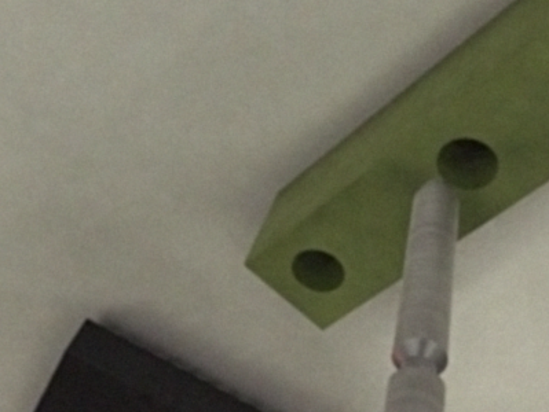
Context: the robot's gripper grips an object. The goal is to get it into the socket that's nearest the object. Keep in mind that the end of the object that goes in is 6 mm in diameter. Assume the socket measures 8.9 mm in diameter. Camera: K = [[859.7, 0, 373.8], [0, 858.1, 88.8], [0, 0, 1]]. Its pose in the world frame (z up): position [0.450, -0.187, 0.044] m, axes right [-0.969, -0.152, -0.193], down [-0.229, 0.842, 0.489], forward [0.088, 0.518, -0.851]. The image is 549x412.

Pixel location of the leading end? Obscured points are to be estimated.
(437, 187)
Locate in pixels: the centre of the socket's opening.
(467, 164)
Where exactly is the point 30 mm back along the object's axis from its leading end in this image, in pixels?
(420, 355)
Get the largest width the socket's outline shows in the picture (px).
63 px
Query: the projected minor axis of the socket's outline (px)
51 px
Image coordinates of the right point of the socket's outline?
(498, 170)
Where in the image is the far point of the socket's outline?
(462, 189)
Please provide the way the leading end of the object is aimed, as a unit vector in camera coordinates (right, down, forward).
[0.13, -0.49, 0.86]
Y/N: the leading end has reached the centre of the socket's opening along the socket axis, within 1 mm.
No
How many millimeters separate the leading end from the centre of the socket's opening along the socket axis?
6.7 mm
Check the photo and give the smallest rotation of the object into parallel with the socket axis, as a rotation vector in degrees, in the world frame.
[-1, 4, 0]
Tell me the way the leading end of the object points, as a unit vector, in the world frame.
[0.07, 0.01, -1.00]
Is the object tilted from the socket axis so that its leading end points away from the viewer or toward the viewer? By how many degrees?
Away, 1°
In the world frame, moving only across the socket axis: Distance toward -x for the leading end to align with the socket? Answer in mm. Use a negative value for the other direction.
3.3
